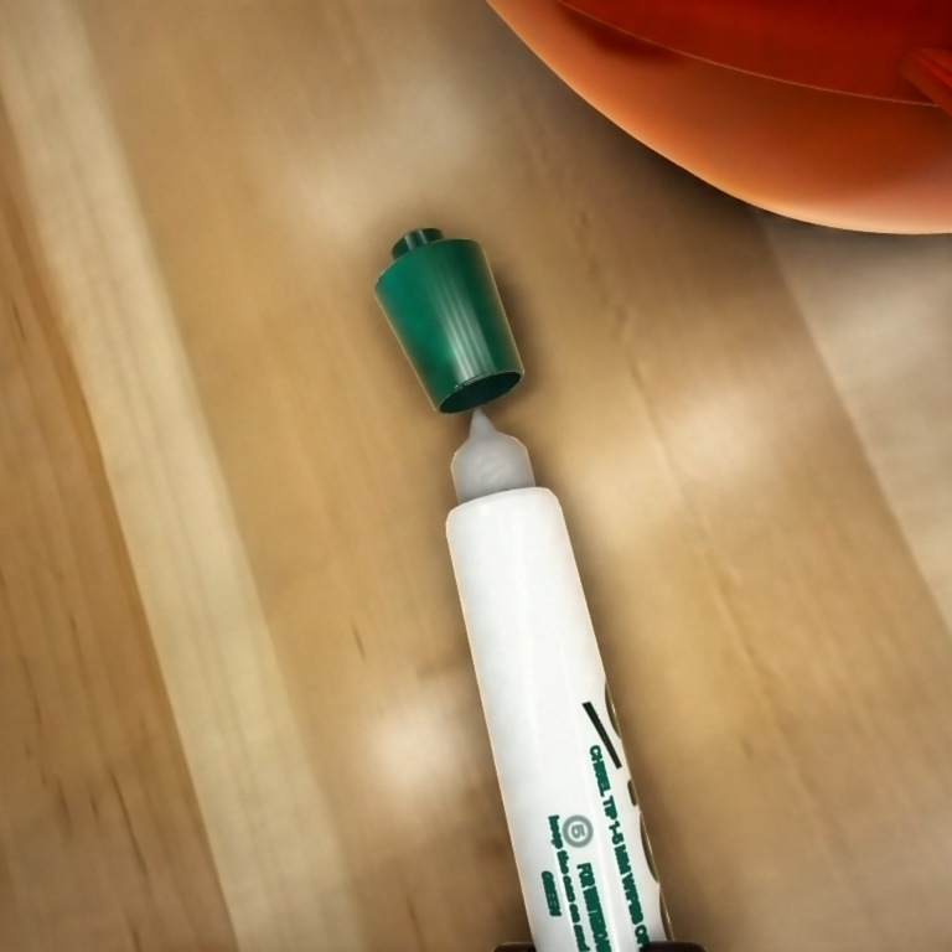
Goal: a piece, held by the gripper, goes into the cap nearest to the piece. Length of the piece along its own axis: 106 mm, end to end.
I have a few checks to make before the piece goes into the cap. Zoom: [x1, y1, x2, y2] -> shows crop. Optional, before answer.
[160, 340, 620, 800]
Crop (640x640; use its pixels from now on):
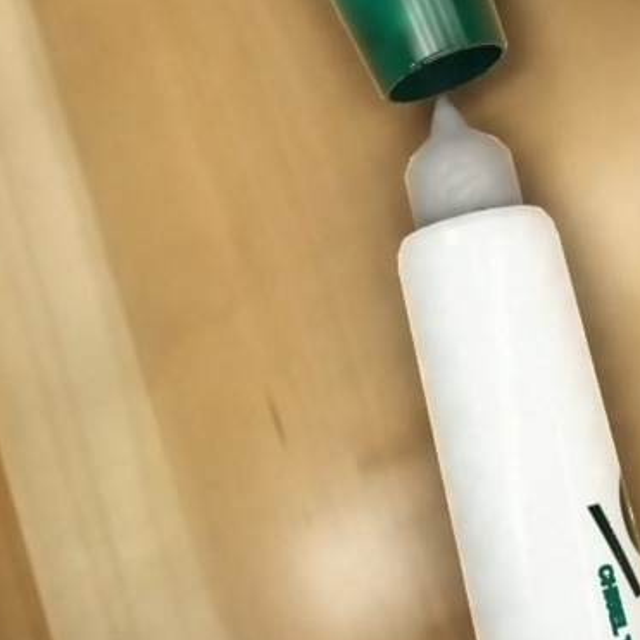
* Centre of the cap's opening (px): [446, 74]
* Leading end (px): [441, 99]
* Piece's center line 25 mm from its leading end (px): [494, 319]
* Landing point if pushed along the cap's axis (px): [431, 74]
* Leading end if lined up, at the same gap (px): [456, 98]

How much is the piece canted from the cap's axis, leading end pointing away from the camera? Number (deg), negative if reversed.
4

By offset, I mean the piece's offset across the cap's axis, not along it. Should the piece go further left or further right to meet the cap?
right

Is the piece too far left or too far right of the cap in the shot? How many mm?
Left, 1.5 mm

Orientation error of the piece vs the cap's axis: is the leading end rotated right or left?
Right

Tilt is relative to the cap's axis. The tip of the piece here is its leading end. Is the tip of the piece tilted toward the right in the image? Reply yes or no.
yes

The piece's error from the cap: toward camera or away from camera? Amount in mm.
Toward camera, 2.2 mm.

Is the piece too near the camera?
Yes
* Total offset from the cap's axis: 0.0027 m
